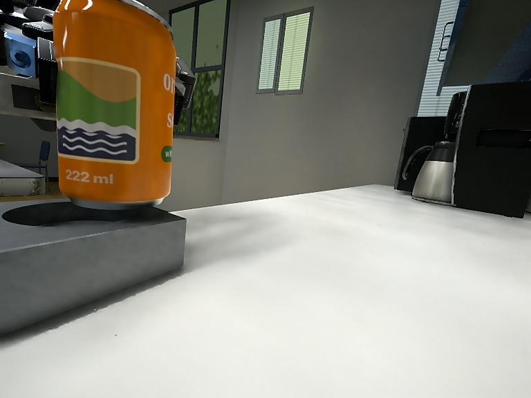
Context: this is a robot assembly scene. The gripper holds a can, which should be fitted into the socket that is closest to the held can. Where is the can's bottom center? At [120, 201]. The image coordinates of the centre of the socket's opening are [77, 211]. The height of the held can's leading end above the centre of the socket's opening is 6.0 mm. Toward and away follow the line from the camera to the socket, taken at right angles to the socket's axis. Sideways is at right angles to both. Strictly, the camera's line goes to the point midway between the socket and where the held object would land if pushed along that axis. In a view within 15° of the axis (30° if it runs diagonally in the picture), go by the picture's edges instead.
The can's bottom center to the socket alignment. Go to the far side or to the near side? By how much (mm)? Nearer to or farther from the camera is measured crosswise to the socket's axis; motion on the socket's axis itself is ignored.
Can't tell exactly from this view: somewhere between 6 mm to the near side and 4 mm to the far side. I'd look again from closer, or from another side.
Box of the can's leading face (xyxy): [70, 193, 162, 210]
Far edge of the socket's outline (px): [80, 201]
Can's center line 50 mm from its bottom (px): [120, 119]
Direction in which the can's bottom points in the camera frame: [-0.11, 0.98, 0.17]
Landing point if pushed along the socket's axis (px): [120, 210]
